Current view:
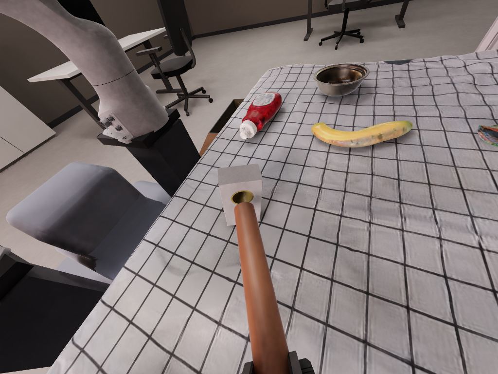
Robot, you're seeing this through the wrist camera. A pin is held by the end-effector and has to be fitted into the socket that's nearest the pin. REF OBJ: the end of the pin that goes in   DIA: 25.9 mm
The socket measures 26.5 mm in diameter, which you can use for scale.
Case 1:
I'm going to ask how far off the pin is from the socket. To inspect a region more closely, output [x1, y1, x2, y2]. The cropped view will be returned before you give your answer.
[160, 170, 300, 310]
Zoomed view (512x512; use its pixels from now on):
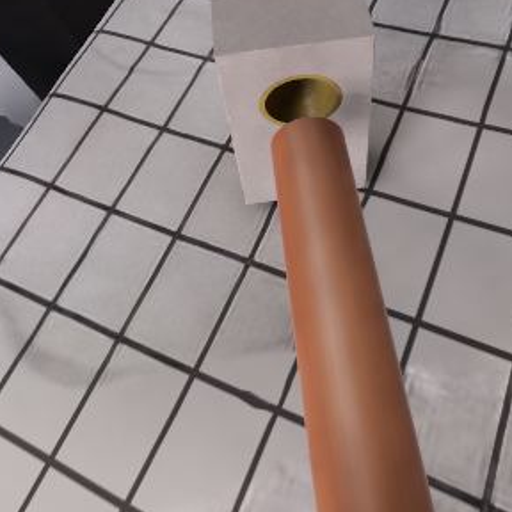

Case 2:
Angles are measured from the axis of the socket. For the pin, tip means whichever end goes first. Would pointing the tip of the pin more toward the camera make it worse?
No

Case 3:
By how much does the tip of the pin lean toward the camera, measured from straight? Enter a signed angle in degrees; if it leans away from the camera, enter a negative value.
-8°

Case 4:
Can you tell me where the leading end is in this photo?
(307, 140)

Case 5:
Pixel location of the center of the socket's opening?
(300, 101)

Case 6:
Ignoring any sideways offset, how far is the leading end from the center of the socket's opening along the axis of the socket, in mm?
17.4 mm

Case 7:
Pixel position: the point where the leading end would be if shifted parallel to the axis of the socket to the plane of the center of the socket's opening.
(300, 101)

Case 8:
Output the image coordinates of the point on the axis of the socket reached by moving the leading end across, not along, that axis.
(307, 141)

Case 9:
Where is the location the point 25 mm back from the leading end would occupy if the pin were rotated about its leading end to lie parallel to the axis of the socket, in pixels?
(317, 204)

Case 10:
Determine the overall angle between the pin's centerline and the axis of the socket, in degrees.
8
